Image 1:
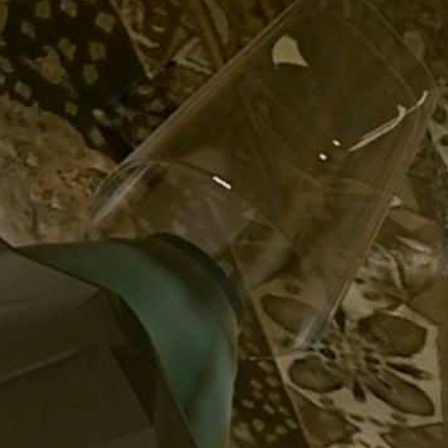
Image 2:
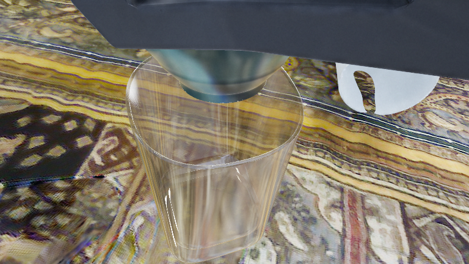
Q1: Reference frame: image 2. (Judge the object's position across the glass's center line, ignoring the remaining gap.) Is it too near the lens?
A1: No
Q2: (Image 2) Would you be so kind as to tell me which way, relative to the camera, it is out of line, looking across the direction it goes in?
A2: Away from the camera
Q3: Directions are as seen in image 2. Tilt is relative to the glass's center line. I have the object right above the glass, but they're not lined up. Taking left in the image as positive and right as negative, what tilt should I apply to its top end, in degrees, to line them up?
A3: -4°
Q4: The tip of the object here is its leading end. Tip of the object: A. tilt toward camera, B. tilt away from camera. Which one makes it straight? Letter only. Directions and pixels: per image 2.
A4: B
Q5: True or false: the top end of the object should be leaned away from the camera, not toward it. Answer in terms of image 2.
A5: False
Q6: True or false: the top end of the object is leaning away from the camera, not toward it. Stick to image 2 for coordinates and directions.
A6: True
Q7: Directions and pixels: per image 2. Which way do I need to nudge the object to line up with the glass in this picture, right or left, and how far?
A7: Left, 2.7 mm
